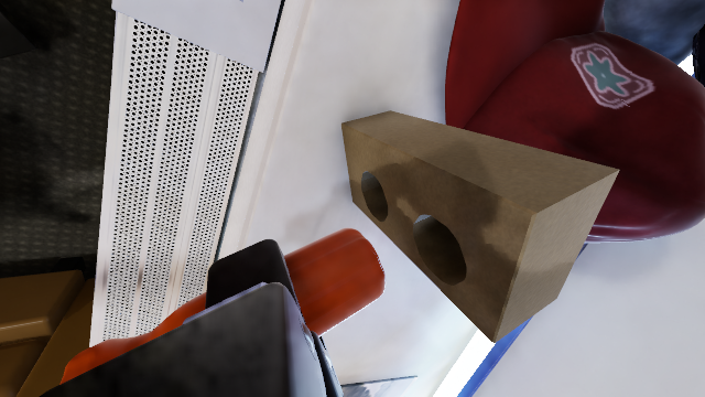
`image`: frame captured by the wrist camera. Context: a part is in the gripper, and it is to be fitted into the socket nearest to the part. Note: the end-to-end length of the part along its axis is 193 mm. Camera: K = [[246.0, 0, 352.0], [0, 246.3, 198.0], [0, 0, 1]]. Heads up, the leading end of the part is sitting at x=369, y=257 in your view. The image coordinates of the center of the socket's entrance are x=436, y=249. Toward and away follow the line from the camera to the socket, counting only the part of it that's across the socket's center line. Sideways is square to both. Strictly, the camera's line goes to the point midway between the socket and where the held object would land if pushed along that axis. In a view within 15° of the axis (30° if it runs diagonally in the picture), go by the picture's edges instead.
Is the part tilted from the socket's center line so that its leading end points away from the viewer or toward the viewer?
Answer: Away
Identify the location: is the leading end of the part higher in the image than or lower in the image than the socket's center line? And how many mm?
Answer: Higher, 8.4 mm
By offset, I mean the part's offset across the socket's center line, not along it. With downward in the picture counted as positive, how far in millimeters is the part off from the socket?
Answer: -8.4 mm
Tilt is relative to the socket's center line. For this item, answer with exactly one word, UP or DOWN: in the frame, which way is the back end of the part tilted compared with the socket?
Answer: DOWN
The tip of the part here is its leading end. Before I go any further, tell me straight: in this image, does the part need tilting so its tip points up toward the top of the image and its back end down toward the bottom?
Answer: No
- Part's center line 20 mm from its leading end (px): x=322, y=283
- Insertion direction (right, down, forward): [0.89, -0.33, 0.31]
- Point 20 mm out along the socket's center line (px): x=396, y=269
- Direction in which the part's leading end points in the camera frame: [0.86, -0.37, 0.35]
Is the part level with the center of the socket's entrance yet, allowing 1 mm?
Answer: No
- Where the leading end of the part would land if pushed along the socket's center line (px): x=427, y=231
